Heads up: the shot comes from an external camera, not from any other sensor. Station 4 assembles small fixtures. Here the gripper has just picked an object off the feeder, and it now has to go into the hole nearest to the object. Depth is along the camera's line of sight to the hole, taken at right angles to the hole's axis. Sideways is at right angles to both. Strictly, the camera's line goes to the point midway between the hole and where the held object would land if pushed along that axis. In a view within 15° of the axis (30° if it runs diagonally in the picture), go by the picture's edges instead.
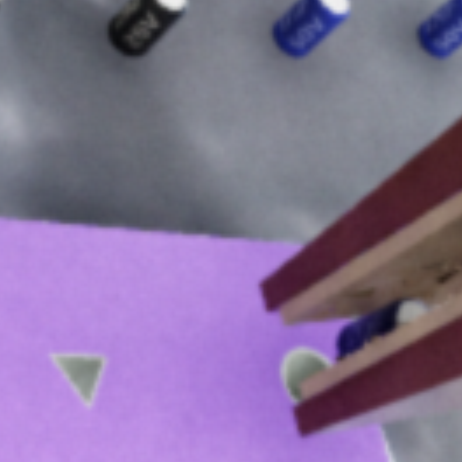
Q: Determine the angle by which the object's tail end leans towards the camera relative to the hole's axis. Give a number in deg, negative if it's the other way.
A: 6
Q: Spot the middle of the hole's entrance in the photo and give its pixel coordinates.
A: x=312, y=381
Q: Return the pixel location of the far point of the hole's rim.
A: x=330, y=368
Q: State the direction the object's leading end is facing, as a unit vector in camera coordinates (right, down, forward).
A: [-0.53, 0.31, 0.79]
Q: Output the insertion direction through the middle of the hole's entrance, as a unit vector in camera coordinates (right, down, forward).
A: [-0.54, 0.44, 0.71]
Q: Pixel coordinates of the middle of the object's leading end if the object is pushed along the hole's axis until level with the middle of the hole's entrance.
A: x=312, y=382
